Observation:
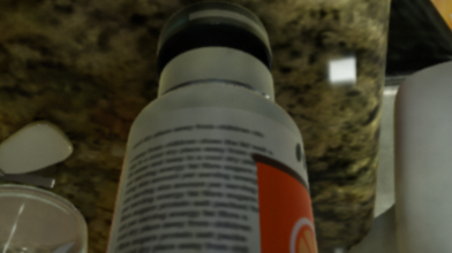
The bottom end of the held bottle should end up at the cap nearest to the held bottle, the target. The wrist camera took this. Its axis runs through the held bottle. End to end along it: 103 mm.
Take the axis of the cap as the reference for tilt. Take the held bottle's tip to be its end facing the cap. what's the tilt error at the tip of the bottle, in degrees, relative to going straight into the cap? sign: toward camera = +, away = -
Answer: +6°
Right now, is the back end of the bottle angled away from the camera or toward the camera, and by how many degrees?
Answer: Away from the camera, 6 degrees
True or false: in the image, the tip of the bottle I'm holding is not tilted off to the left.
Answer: True
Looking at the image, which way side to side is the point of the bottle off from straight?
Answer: Right
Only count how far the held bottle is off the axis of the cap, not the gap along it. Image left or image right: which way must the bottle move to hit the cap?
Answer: Image left
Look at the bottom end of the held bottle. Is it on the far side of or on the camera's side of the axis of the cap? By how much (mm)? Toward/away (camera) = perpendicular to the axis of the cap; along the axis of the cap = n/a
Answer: 0.3 mm to the camera's side
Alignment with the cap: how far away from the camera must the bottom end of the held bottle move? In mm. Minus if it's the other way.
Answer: 0.3
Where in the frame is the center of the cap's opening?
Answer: (213, 69)
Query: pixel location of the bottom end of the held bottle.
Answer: (215, 86)
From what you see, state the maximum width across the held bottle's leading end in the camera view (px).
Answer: 113
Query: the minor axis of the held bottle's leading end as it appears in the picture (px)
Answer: 72
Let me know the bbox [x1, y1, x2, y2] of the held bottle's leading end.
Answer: [160, 46, 273, 118]
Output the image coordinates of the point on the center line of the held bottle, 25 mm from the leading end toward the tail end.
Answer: (214, 152)
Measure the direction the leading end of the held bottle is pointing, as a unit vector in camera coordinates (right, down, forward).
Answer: [0.07, -0.71, 0.70]
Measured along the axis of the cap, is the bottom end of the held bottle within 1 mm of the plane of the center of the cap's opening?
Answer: no
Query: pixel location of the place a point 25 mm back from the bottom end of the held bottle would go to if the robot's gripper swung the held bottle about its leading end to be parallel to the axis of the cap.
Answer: (217, 147)
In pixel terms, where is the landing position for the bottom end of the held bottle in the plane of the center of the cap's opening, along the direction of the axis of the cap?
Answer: (215, 69)
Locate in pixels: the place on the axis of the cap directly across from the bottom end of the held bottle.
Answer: (213, 86)
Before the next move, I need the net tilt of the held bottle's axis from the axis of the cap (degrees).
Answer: 7
